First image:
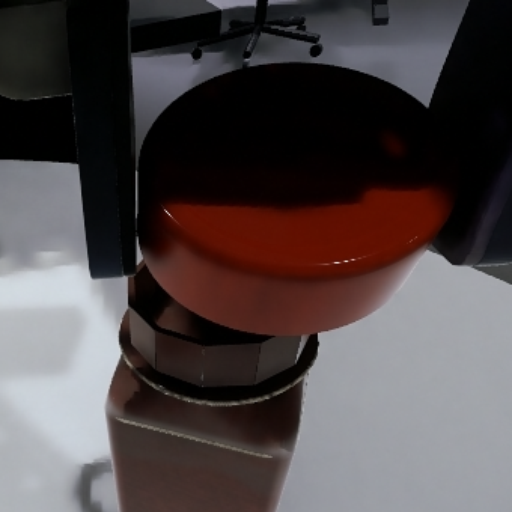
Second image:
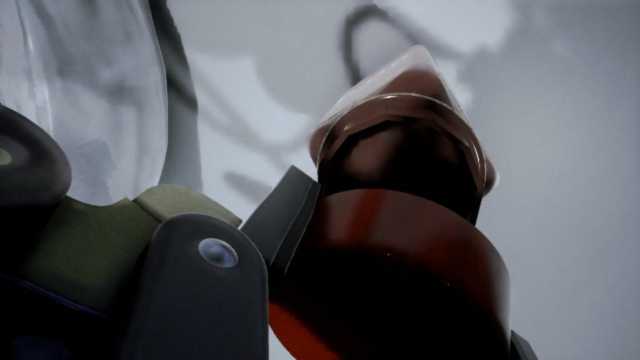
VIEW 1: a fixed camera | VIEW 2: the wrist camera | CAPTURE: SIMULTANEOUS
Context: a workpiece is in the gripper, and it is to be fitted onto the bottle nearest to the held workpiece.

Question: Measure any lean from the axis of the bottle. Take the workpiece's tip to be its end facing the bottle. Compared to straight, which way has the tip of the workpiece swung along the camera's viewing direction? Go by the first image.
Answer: Away from the camera
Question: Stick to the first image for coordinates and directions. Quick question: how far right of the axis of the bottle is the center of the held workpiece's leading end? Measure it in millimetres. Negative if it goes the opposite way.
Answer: 7.8
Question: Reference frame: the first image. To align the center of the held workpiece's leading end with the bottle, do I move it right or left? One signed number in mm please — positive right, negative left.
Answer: -7.8
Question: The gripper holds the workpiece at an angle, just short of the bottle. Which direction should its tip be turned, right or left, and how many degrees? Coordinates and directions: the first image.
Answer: Right, 4 degrees
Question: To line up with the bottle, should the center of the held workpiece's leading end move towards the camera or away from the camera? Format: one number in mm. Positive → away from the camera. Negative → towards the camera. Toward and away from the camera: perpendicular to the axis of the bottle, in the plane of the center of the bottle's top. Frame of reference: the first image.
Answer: 6.9
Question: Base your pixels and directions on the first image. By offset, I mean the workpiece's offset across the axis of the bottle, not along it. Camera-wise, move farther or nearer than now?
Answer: Farther
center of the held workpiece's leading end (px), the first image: [269, 223]
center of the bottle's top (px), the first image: [218, 282]
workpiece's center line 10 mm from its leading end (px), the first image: [283, 176]
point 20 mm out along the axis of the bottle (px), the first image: [226, 191]
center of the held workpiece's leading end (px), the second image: [390, 279]
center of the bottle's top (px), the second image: [396, 195]
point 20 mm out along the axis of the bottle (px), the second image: [392, 237]
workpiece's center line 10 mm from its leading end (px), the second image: [378, 319]
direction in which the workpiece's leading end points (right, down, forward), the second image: [0.34, -0.54, 0.77]
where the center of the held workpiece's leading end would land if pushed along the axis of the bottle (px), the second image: [393, 236]
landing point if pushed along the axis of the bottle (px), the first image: [256, 306]
